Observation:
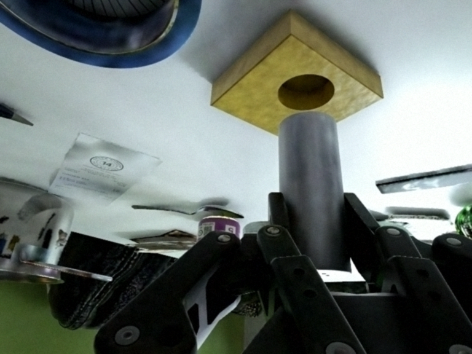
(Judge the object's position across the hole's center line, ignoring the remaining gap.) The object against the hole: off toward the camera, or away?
toward the camera
